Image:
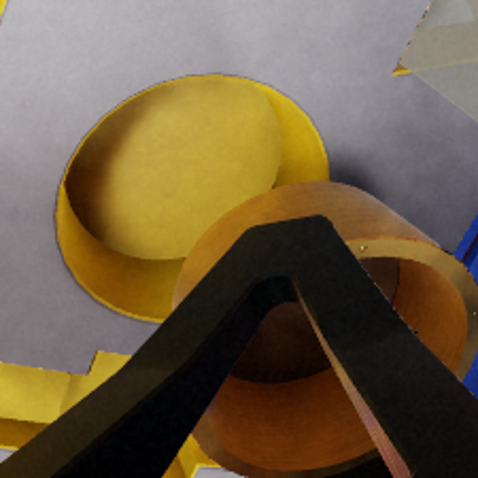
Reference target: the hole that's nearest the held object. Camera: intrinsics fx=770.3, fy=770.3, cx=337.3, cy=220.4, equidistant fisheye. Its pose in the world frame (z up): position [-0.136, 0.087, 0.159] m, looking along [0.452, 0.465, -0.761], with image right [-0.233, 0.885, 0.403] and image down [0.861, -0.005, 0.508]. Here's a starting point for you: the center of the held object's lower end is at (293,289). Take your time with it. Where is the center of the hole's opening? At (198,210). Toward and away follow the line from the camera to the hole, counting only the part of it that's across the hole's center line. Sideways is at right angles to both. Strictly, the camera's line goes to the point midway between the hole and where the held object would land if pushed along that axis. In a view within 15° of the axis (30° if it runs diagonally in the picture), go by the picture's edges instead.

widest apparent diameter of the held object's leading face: 248 px
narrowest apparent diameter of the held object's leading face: 184 px
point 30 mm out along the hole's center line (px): (243,295)
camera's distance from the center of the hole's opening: 16.0 cm
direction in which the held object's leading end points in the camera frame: [-0.38, -0.52, 0.76]
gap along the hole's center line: 17.6 mm
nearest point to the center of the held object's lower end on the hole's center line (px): (222,257)
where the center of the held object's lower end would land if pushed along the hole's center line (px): (264,243)

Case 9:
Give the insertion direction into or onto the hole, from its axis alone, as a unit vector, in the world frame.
[0.00, 0.00, -1.00]

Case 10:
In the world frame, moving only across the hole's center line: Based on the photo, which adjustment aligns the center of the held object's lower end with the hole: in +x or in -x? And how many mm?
-x, 8.2 mm

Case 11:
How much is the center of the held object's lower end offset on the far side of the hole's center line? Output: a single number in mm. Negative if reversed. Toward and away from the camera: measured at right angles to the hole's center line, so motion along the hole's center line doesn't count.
16.1

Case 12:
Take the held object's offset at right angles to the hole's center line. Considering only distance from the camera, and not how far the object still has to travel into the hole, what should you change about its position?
Move it closer to the camera

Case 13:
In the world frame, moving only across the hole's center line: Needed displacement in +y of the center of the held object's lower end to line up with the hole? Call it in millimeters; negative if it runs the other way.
-16.4

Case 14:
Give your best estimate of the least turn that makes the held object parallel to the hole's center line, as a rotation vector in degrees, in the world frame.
[-1, -1, 0]

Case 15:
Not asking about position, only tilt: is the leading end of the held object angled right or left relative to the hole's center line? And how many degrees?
right, 1°

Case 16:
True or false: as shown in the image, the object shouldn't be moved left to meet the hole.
False

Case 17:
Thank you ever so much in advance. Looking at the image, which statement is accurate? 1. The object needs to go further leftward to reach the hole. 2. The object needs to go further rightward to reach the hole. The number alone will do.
1
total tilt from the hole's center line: 1°
